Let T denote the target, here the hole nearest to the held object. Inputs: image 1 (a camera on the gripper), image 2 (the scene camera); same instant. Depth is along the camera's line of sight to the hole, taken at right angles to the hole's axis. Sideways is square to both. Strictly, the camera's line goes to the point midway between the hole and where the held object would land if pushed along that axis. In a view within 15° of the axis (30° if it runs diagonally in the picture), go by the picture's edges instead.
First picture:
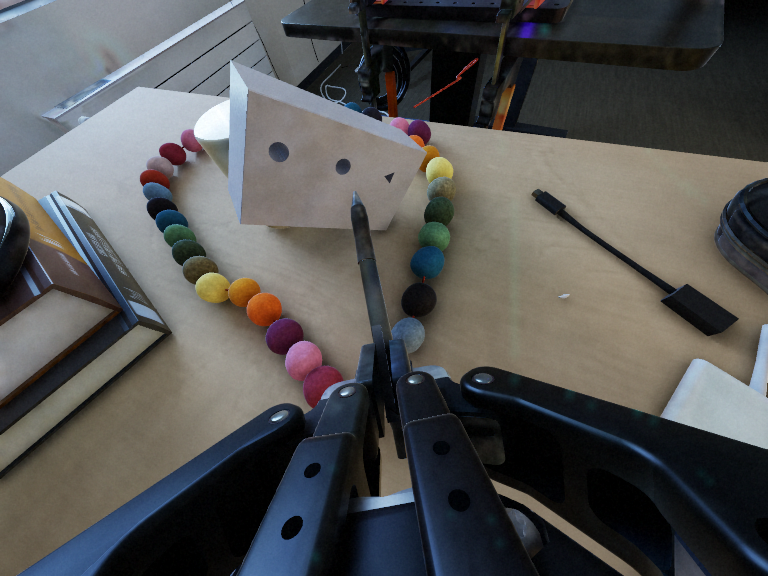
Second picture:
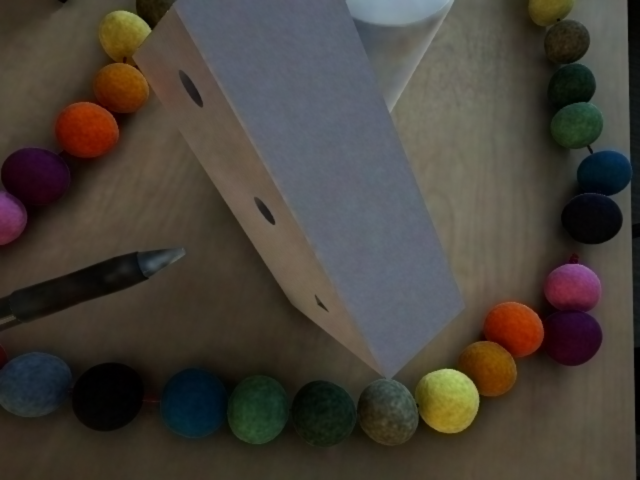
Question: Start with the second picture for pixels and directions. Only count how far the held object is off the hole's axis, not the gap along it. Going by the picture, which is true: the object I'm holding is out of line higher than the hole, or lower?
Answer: higher

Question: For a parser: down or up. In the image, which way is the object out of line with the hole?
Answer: up

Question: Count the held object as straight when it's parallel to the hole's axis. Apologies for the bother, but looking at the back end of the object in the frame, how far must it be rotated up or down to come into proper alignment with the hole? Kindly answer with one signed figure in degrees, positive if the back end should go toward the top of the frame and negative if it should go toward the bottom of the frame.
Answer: -15°

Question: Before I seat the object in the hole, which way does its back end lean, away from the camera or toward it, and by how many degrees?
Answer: Away from the camera, by 14 degrees.

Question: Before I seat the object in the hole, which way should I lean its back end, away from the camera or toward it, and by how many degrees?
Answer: Toward the camera, by 14 degrees.
